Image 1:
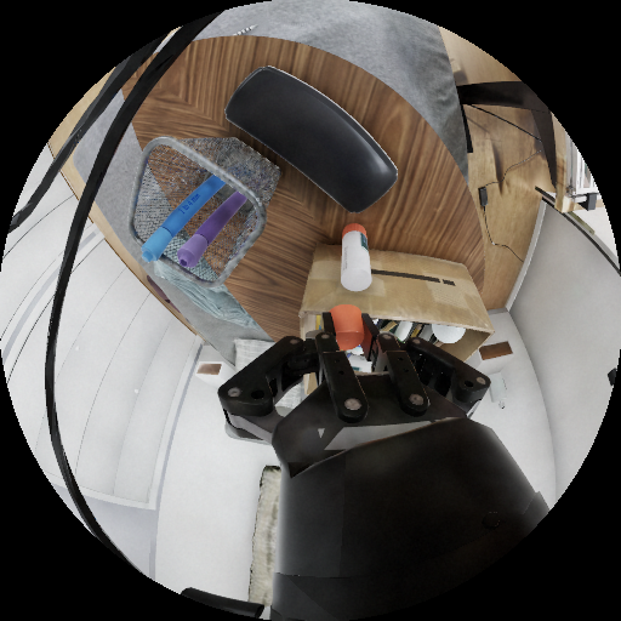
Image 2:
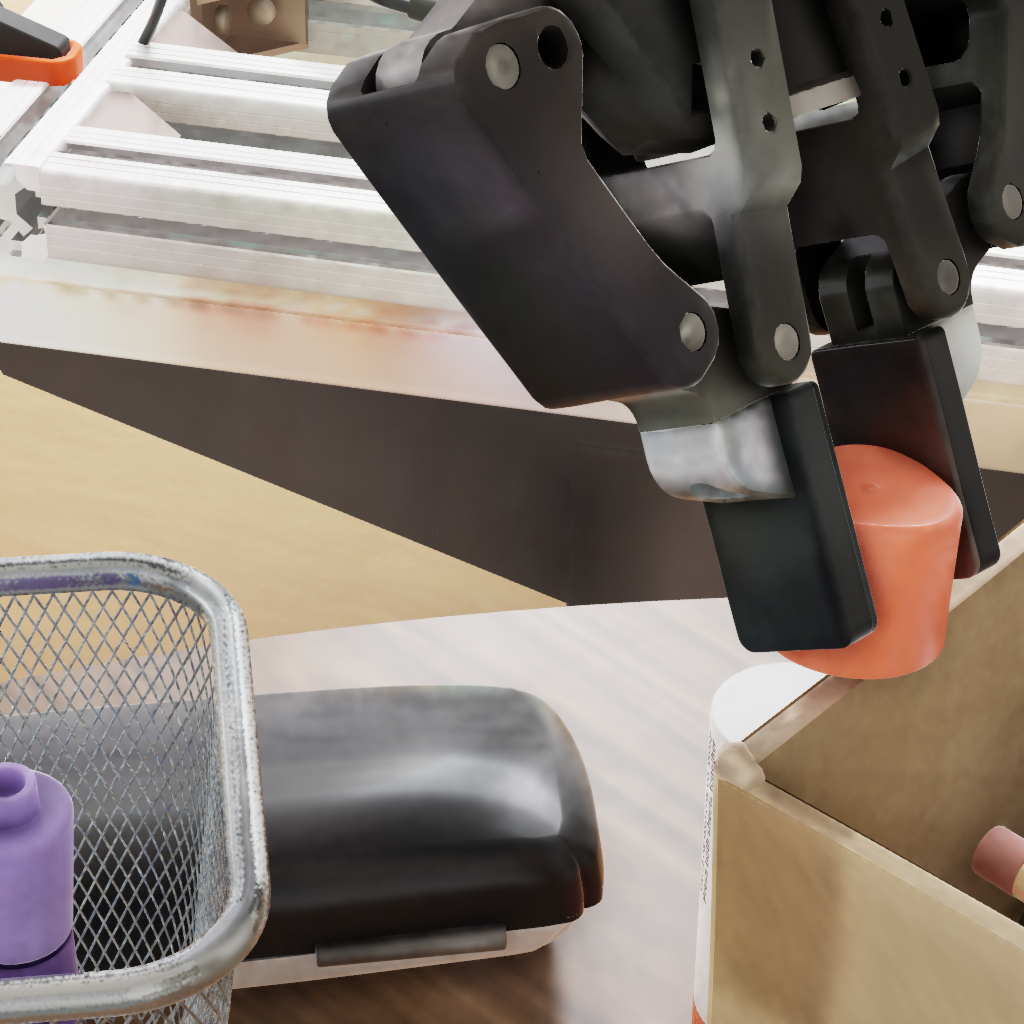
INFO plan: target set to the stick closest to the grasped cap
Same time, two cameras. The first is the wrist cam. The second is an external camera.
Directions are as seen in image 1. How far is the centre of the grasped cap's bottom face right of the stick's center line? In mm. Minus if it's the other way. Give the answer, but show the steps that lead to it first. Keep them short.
Leading end at (344, 315), stick at (356, 280)
Gap along the axis ≈ 27.6 mm
Pushed straight on, it lands at (345, 291)
Its miss has a component of 10.7 px left
Scale that way ≈ 1.15 px/mm
Offset = 10.7 / 1.15 = 9.3 mm
Answer: -9.3

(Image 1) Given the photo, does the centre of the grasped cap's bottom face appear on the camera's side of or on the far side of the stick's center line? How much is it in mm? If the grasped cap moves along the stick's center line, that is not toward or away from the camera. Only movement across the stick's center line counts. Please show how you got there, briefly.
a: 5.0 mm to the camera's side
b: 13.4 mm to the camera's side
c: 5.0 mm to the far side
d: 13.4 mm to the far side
Image 1: leading end at (344, 315), stick at (356, 280)
Image 2: leading end at (850, 630), stick at (793, 711)
Let g be the gap along the axis, d the offset away from image 1's camera, and s the offset to the right in image 1
s ≈ -9.3 mm
In image 1 it looks 28.1 mm out along the axis: 0.67 g + 0.74 d + 0.03 s = 28.1
In image 2 it looks 12.9 mm out along the axis: 0.79 g - 0.28 d + 0.55 s = 12.9
Solving: g = 27.6 mm, d = 13.4 mm
Answer: d

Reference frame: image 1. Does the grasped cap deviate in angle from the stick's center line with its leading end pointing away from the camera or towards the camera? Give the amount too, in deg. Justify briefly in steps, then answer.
If it were straight, the grasped cap would be seen about 52° from end-on
It's seen about 51° from end-on
Its tail end leans 52 - 51 = 1° towards the camera, so its leading end points away from the camera
Answer: away, 1 deg

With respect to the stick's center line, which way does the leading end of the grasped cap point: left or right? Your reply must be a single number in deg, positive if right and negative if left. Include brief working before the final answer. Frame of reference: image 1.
Leading end at (344, 315)
20 mm back along its center line: (346, 336)
If it were straight, that would be at (343, 336)
The difference has a component of 2.8 px right
At about 1.33 px/mm, that's 2.8 / 1.33 = 2.1 mm
Its tail end leans asin(2.1 / 20) = 6° that way, so its leading end points left
Answer: -6
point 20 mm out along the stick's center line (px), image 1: (356, 297)
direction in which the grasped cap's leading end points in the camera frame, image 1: [0.03, -0.76, 0.65]
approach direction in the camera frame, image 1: [0.13, -0.77, 0.63]
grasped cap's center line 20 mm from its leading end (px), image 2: (866, 513)
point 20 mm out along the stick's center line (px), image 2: (801, 610)
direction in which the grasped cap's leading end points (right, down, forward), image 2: [-0.06, 0.87, 0.49]
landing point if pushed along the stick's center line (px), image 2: (838, 773)

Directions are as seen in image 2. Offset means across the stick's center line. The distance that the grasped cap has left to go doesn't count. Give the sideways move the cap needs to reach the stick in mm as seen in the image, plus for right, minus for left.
-7.7 mm

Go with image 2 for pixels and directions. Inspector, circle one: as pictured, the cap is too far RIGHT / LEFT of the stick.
Right
